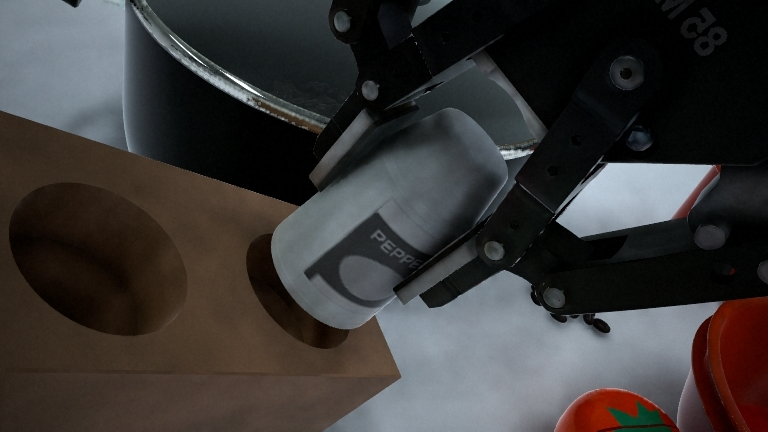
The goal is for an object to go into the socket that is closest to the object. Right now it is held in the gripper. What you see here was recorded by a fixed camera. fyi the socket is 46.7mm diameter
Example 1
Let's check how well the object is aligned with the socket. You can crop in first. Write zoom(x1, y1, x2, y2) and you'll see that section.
zoom(150, 12, 570, 432)
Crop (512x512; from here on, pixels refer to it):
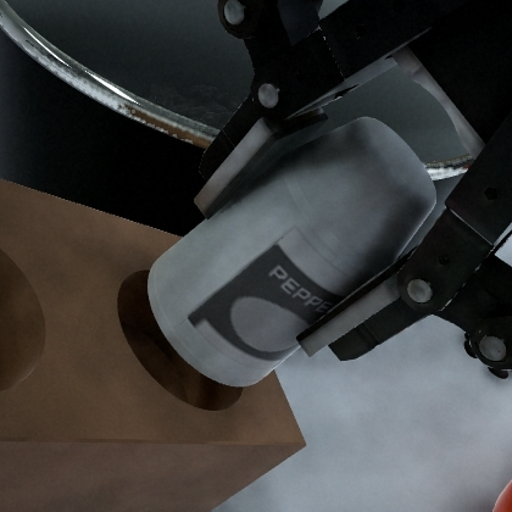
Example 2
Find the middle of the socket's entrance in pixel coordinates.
(184, 337)
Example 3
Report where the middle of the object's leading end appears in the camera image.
(212, 316)
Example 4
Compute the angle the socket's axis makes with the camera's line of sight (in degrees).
57
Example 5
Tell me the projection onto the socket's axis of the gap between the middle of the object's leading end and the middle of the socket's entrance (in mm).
10
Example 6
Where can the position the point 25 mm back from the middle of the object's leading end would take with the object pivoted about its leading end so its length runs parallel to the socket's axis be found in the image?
(275, 264)
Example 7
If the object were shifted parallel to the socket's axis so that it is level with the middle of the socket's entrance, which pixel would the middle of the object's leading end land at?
(189, 335)
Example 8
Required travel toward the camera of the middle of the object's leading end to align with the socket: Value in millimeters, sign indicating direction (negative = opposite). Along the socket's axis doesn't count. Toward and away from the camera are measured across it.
3
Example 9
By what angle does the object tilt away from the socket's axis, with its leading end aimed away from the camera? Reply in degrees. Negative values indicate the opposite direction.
5
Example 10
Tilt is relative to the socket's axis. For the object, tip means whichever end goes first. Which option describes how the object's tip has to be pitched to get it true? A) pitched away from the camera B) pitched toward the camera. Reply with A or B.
B
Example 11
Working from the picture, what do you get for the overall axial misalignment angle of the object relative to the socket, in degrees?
5
